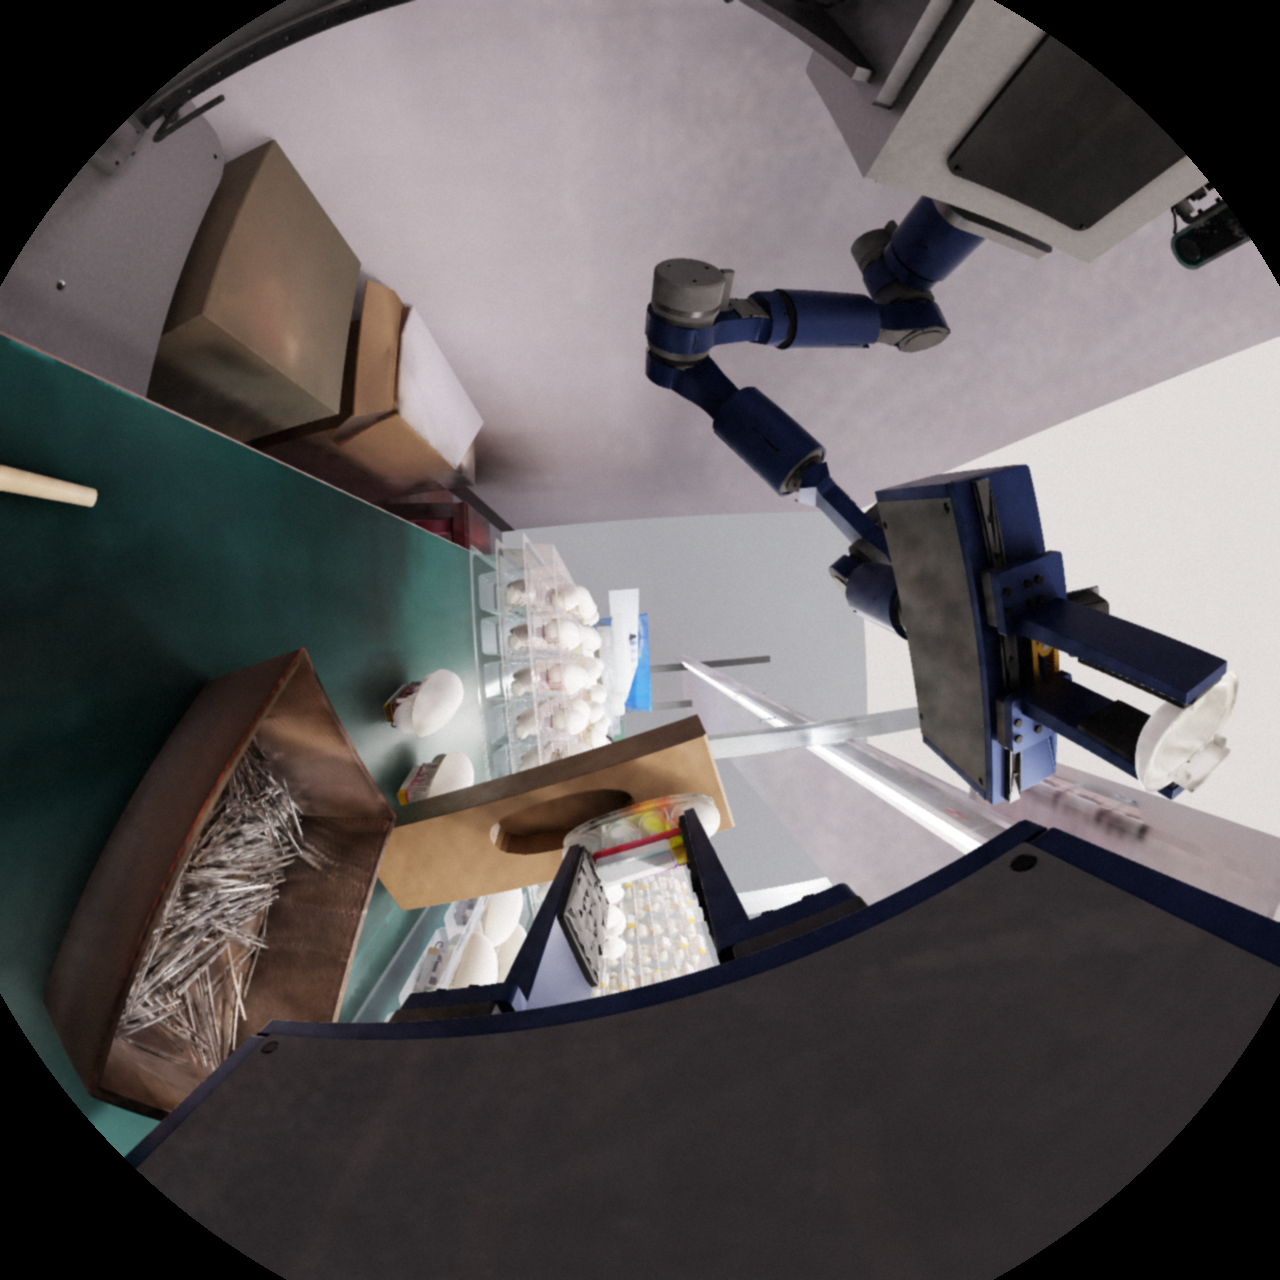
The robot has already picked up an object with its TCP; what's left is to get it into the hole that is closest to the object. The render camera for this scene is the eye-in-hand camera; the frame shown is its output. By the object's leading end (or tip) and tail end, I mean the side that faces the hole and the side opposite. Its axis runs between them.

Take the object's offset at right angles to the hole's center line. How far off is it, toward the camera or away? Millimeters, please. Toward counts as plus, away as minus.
+7.0 mm
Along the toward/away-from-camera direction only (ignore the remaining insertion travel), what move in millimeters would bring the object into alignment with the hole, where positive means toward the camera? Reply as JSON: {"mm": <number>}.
{"mm": -7.0}
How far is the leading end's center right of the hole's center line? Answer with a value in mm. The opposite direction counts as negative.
30.1
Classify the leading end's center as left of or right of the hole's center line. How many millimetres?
Right, 30.1 mm
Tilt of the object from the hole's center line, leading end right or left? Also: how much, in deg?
0 deg
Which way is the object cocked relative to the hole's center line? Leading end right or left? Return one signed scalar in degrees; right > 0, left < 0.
0
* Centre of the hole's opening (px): (561, 823)
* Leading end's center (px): (638, 827)
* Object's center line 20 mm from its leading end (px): (642, 861)
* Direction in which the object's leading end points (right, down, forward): [-0.07, -0.26, 0.96]
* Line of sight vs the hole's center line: 35 deg
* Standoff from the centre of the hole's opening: 11.8 mm
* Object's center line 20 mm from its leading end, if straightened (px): (642, 860)
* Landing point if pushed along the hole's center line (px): (637, 810)
